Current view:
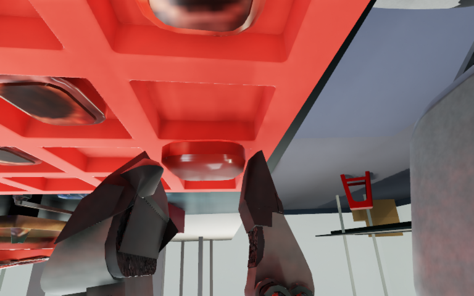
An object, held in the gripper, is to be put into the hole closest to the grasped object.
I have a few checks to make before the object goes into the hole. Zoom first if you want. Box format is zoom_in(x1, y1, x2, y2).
zoom_in(70, 0, 310, 240)
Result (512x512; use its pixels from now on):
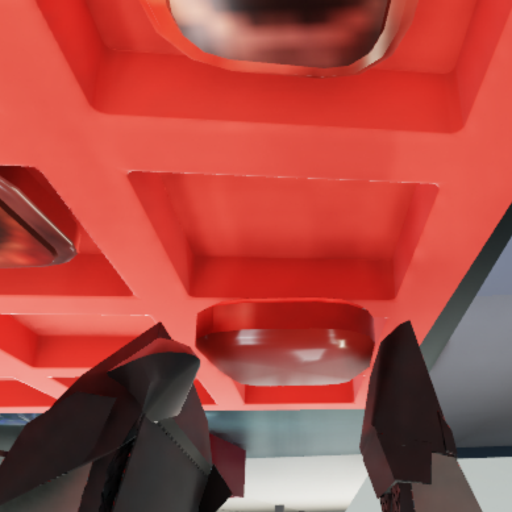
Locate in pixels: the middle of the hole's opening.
[292, 252]
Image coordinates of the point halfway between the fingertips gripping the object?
[292, 338]
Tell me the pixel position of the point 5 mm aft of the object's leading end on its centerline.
[290, 348]
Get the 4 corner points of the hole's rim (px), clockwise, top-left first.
[124, 172], [446, 181], [394, 300], [187, 300]
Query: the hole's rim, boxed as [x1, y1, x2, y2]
[124, 172, 446, 300]
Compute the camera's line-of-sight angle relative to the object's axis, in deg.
73°
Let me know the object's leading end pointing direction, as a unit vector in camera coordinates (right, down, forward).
[-0.03, -0.95, 0.31]
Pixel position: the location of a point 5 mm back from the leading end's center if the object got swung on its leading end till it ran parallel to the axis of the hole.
[290, 347]
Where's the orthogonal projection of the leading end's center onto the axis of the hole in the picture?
[291, 319]
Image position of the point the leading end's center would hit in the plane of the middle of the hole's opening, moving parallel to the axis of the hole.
[291, 258]
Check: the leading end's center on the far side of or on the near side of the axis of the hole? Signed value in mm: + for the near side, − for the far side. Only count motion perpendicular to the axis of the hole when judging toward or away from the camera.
-2.7
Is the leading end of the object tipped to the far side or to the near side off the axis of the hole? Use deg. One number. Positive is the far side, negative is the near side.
-3
